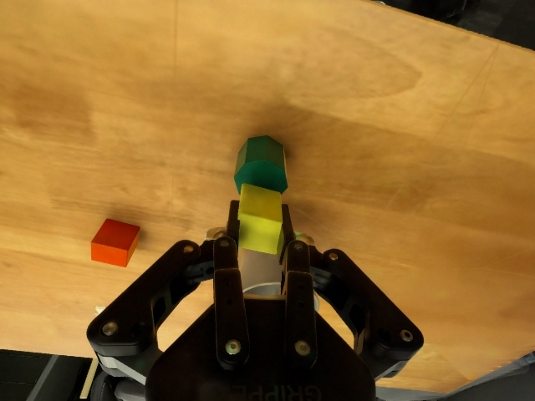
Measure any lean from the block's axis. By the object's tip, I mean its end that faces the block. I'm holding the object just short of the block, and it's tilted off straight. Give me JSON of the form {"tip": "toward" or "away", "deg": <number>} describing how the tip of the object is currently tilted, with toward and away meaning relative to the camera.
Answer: {"tip": "away", "deg": 4}

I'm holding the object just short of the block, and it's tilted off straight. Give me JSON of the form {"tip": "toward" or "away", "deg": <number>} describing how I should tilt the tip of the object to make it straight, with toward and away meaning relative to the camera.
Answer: {"tip": "toward", "deg": 4}

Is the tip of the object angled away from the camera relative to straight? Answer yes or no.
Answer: yes

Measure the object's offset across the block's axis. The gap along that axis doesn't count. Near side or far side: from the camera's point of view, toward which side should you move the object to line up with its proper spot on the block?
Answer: Near side

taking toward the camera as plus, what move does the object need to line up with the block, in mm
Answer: +12 mm
